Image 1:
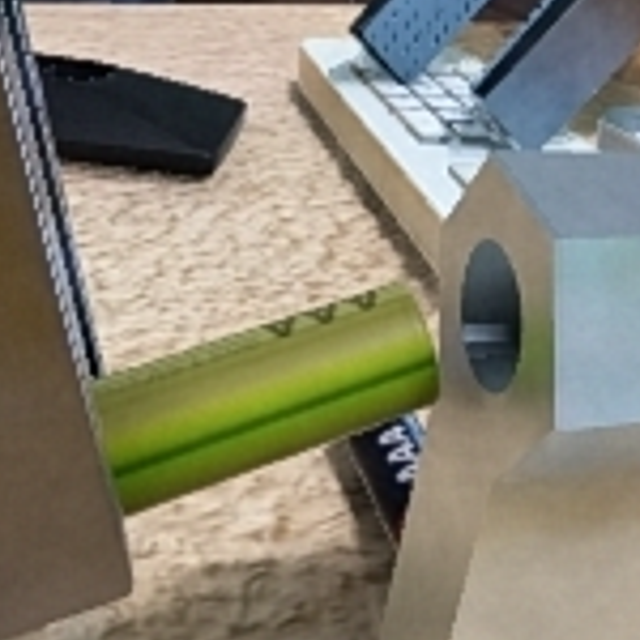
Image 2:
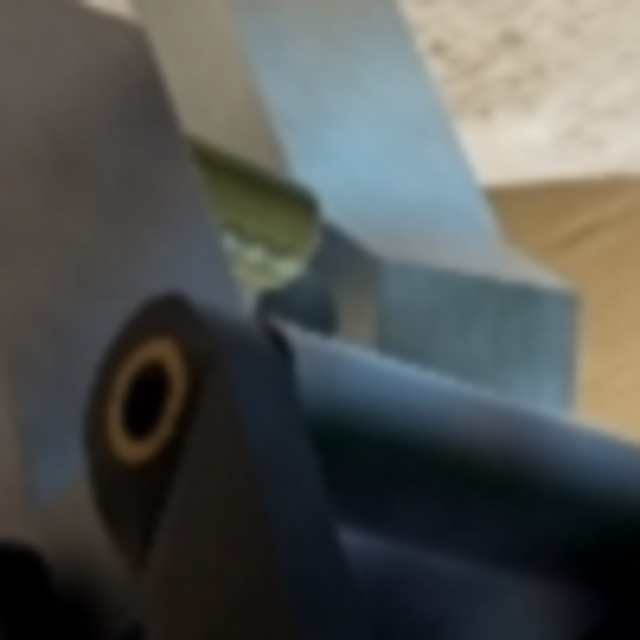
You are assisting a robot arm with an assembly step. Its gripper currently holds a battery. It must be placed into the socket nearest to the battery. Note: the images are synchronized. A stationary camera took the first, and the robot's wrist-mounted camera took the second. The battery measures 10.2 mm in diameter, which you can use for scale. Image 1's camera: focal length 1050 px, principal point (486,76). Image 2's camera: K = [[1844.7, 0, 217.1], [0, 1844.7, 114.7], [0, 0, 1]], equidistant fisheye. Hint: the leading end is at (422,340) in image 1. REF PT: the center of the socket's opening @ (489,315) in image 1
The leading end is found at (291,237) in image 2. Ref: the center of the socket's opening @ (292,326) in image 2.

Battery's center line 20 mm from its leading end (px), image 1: (174,425)
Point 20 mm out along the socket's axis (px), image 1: (222,330)
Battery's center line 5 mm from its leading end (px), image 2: (250,220)
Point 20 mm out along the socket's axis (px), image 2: (137,304)
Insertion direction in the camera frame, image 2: [0.72, 0.17, 0.67]
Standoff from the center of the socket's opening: 2.5 mm
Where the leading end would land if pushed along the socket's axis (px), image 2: (309,240)
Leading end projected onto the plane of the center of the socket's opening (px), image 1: (450,338)

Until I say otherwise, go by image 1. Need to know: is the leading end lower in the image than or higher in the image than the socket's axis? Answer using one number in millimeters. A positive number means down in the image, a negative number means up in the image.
1.6

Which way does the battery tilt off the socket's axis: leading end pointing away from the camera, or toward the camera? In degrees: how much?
Toward, 8°

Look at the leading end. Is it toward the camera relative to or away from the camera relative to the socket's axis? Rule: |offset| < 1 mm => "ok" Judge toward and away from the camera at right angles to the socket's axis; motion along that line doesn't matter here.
Away
